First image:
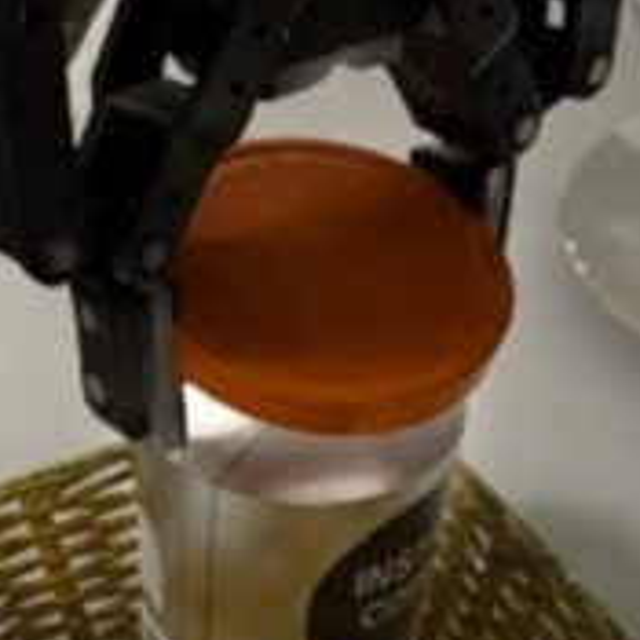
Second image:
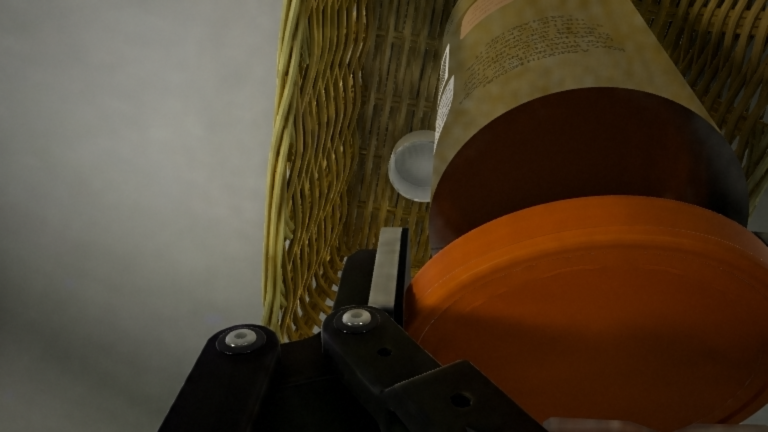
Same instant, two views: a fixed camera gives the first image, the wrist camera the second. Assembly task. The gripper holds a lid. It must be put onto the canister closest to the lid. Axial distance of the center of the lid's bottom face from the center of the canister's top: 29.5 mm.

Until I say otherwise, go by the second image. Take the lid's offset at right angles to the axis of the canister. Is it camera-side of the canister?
No.
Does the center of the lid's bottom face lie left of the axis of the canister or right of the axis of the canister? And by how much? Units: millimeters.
left, 4.9 mm
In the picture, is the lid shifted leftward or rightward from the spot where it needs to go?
It's shifted leftward.
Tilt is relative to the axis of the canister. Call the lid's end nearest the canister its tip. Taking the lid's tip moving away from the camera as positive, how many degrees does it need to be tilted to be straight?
12°
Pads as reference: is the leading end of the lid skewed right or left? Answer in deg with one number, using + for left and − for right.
1
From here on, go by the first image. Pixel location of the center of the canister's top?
x=299, y=393
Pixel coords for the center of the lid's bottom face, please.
x=312, y=296
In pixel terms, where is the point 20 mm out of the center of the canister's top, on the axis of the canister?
x=307, y=317
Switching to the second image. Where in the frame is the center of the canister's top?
x=583, y=232
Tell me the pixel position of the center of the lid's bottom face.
x=582, y=333
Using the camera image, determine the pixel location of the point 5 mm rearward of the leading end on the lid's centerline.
x=586, y=353
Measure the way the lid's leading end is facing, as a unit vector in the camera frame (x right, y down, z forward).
[0.04, -0.69, 0.72]
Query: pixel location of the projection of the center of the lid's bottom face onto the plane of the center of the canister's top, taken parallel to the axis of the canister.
x=565, y=249
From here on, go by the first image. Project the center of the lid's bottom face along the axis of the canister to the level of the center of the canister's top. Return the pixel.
x=300, y=410
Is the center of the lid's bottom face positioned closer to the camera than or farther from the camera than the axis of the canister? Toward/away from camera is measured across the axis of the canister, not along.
closer
